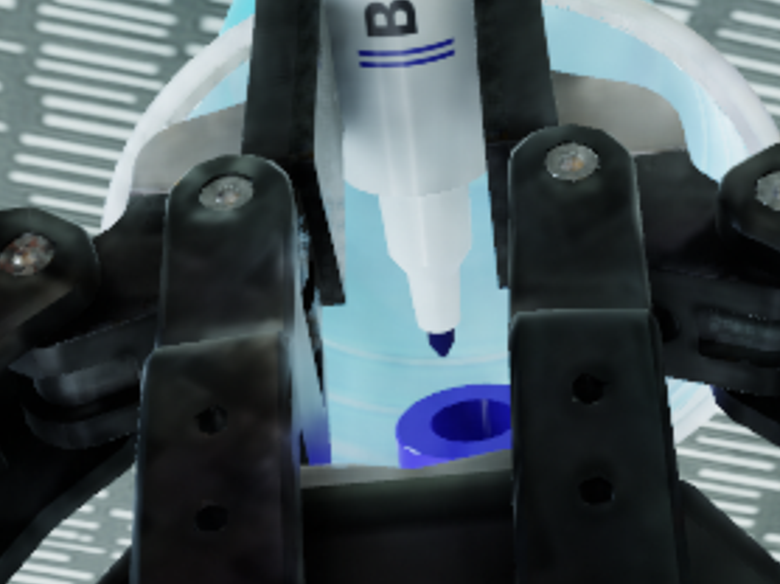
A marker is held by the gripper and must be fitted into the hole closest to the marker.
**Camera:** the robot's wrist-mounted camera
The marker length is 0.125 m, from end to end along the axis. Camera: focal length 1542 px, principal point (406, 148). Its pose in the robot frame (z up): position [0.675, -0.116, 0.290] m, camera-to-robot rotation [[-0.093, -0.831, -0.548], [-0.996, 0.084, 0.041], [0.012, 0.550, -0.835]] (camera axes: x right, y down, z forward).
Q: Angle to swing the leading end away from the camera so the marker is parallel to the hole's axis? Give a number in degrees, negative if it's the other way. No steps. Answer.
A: -10
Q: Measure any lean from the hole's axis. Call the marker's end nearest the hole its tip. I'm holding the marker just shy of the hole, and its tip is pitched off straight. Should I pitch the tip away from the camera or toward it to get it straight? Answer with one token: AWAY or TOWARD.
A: TOWARD
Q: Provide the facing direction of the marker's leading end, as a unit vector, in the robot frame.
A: [-0.99, -0.01, -0.14]
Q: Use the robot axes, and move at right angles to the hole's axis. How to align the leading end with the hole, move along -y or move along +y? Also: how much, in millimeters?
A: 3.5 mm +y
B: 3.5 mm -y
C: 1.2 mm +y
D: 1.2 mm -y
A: B
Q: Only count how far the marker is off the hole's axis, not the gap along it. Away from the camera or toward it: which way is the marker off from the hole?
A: away
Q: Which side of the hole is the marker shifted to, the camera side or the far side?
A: The far side, 4.8 mm.
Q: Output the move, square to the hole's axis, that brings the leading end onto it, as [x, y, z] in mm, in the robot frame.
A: [0.2, -3.5, 4.7]
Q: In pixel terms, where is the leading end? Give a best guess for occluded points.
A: (443, 356)
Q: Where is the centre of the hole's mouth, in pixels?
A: (473, 421)
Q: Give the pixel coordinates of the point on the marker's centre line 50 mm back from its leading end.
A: (410, 85)
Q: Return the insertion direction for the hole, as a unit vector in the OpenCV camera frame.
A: [0.09, 0.85, 0.52]
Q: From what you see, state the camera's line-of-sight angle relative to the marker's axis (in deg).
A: 41°
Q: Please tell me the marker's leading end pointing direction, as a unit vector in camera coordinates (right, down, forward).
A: [0.10, 0.74, 0.66]
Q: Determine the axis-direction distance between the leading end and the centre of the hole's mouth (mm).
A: 8.3 mm
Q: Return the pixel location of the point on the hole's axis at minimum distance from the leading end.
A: (469, 376)
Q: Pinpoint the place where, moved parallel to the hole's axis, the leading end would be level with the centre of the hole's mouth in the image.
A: (448, 401)
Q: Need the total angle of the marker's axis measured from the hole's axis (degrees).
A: 10°
